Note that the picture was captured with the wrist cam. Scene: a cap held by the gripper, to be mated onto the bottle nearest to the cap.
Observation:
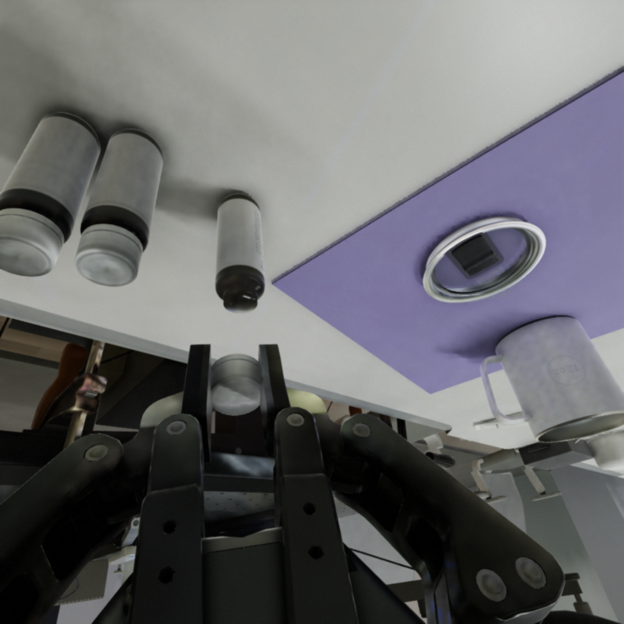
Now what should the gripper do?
Swing the cap's tail end 21° away from the camera, pivoting on its leading end. Shift the cap 2 mm right and 4 mm away from the camera. Then push it straight on.
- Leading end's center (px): [236, 373]
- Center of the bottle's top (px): [240, 303]
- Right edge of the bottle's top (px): [257, 303]
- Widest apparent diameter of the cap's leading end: 53 px
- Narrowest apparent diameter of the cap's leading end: 38 px
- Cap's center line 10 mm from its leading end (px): [236, 390]
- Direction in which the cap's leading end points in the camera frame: [-0.18, -0.56, 0.81]
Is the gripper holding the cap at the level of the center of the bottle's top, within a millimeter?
No
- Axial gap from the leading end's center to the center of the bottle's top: 38 mm
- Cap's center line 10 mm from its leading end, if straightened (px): [236, 396]
